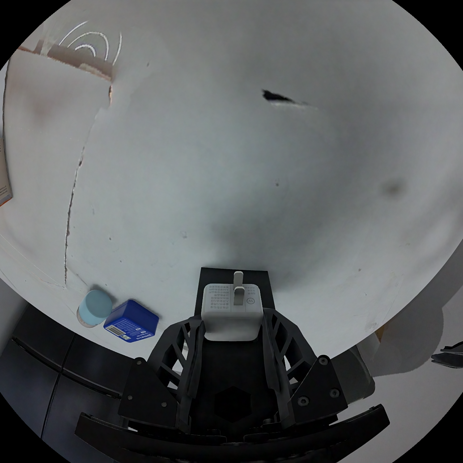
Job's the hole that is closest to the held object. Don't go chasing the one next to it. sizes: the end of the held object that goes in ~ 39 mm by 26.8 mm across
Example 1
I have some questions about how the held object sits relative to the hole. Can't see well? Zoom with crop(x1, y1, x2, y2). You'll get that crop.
crop(200, 270, 300, 370)
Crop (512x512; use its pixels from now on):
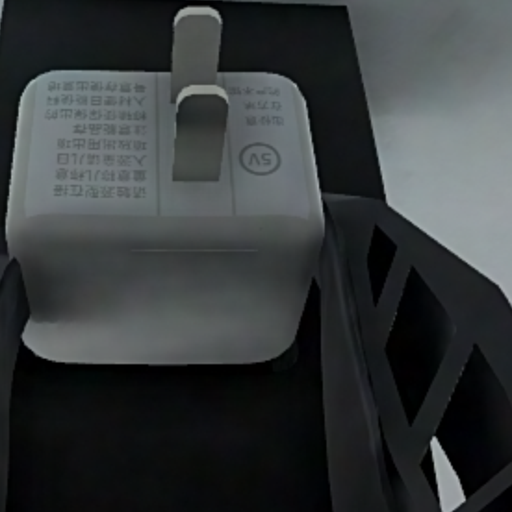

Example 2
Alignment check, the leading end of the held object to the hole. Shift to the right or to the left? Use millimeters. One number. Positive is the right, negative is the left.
1.4

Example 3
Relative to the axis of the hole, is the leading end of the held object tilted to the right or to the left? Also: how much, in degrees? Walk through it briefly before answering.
Leading end at (156, 295)
50 mm back along its center line: (170, 77)
If it were straight, that would be at (193, 89)
The difference has a component of 25.2 px to the left
At about 8.66 px/mm, that's 25.2 / 8.66 = 2.9 mm
Its rear end leans asin(2.9 / 50) = 3° that way, so its leading end points to the right
Answer: 3° right

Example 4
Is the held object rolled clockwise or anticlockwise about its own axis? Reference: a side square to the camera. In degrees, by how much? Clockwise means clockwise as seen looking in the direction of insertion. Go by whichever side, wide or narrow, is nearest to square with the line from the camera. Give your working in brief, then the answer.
Across its leading end, its midline runs from (43, 293) to (268, 294)
Square to the camera, that would run from (44, 287) to (268, 300)
So it's rolled about 4° anticlockwise
Answer: 4° anticlockwise

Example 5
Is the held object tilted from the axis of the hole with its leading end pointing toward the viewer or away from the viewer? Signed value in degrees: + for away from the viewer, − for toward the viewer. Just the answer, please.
-1

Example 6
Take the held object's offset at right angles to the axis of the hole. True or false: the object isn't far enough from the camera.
True

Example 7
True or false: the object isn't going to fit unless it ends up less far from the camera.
False

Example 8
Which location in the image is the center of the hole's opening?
(166, 292)

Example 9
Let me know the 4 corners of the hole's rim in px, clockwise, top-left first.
(43, 213), (284, 223), (300, 370), (31, 364)

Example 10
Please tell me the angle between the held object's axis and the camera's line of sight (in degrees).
31

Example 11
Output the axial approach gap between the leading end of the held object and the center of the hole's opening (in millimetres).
4.3

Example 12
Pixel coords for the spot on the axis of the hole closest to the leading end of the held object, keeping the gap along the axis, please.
(168, 279)

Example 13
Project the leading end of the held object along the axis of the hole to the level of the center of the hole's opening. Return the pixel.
(154, 308)

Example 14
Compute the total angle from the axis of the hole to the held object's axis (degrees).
4
